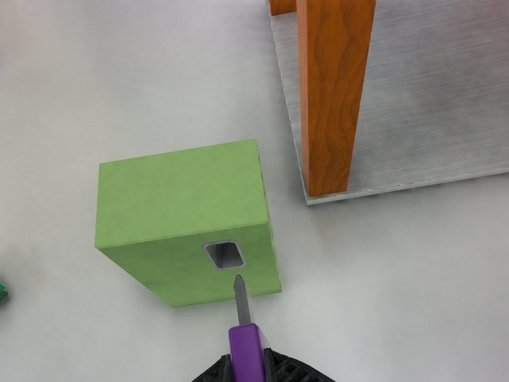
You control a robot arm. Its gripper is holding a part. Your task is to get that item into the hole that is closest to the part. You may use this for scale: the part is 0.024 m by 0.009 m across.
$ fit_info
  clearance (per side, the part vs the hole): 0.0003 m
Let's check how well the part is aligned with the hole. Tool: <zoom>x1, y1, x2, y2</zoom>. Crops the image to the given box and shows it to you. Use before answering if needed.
<zoom>130, 152, 360, 382</zoom>
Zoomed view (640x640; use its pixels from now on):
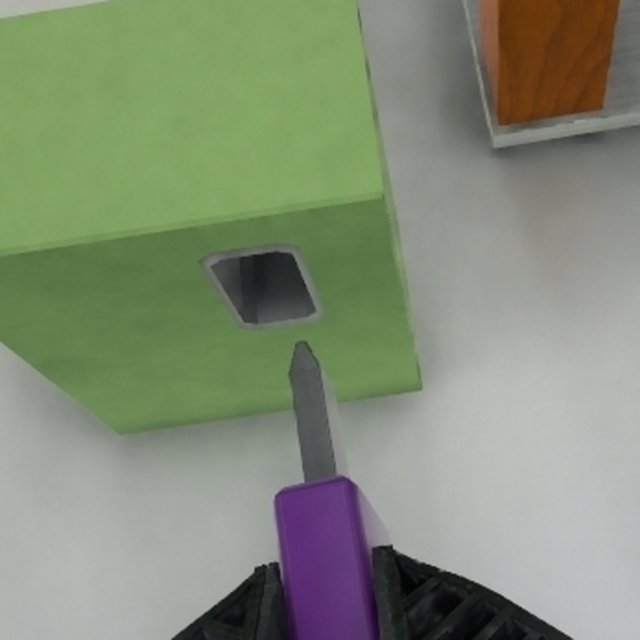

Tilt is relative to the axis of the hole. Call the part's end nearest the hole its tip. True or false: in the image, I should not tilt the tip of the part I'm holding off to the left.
True

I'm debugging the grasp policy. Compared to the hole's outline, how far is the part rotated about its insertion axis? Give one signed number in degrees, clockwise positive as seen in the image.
-3°

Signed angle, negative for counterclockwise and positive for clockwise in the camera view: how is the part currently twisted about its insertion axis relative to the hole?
-3°

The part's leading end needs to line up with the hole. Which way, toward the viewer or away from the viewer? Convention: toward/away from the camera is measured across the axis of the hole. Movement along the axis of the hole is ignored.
away

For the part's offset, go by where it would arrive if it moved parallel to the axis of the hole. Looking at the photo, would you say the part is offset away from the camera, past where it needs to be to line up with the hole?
No

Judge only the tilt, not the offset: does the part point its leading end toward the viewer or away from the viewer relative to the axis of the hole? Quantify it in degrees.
5° away

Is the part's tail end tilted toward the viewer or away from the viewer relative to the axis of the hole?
toward

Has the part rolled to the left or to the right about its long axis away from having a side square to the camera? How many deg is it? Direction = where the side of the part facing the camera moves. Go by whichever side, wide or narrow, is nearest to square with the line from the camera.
8° left

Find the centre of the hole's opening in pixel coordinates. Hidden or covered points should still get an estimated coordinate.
(266, 290)

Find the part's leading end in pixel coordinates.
(307, 351)

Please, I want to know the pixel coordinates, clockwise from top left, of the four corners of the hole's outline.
(207, 261), (290, 249), (318, 315), (246, 326)

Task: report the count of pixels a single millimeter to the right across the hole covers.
8.2

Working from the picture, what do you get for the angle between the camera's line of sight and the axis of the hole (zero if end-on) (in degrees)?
70

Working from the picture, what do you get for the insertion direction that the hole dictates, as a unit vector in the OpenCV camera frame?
[-0.12, -0.88, 0.47]

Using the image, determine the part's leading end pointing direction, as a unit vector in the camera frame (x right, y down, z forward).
[-0.17, -0.82, 0.54]

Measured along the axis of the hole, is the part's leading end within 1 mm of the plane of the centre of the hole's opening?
no

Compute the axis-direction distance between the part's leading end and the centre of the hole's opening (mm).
9

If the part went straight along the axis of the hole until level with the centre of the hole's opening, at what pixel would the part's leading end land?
(299, 279)

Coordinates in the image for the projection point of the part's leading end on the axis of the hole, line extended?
(273, 361)
